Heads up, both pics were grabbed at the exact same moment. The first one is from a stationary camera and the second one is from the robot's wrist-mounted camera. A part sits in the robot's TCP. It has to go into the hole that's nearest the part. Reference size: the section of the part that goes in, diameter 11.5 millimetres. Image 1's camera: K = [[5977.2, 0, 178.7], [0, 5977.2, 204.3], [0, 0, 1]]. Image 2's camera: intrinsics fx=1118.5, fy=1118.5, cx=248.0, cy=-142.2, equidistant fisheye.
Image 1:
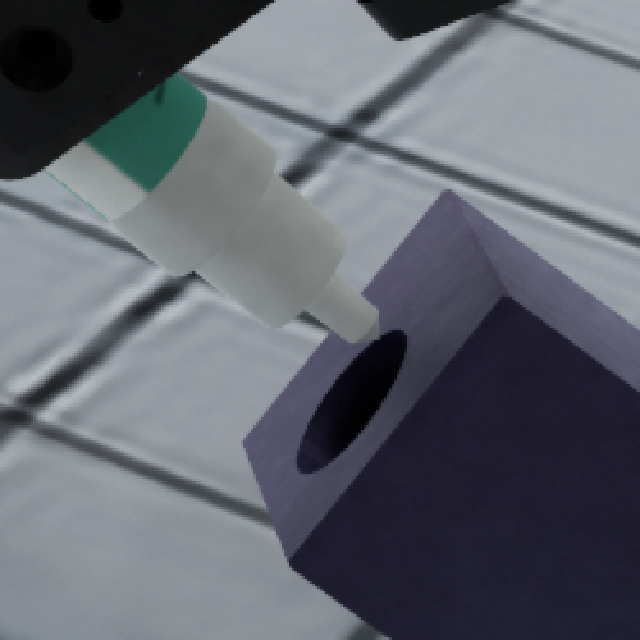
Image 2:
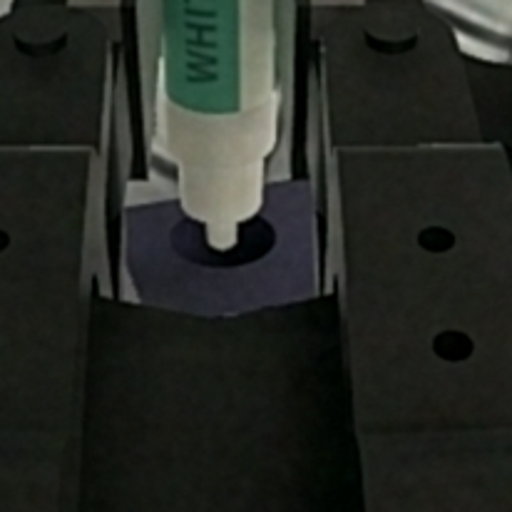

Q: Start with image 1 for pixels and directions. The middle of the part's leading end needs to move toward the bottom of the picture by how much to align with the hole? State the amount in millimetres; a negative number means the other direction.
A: 6.1

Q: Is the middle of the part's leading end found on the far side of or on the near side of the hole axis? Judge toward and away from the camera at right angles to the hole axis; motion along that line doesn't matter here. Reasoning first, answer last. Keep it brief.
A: Image 1: leading end at (379, 339), hole at (351, 401)
Image 2: leading end at (222, 250), hole at (222, 236)
Let g be the gap along the axis, d the offset away from image 1's camera, and s the offset downward in image 1
s ≈ -6.1 mm
In image 1 it looks 1.3 mm out along the axis: 0.96 g + 0.29 d = 1.3
In image 2 it looks -0.1 mm across the axis (right is positive): 0.9 d - 0.44 s = -0.1
Solving: g = 2.3 mm, d = -3.1 mm
Final answer: near side

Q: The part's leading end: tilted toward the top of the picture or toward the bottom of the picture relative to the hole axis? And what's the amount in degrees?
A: 3° down
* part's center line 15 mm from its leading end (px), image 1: (257, 240)
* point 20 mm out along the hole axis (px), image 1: (181, 278)
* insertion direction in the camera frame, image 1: [0.78, 0.57, 0.25]
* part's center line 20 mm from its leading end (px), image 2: (219, 134)
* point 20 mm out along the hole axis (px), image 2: (220, 120)
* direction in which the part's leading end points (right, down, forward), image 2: [0.00, 0.95, 0.31]
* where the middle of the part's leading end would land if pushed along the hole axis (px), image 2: (222, 263)
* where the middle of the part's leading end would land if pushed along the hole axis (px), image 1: (399, 353)

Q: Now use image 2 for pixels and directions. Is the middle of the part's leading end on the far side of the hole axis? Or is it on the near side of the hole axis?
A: near side

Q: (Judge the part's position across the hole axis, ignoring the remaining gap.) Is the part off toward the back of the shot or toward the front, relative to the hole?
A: Toward the front

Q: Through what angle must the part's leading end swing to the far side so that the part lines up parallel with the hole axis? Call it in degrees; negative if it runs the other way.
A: -3

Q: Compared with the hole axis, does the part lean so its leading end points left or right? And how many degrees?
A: 0°
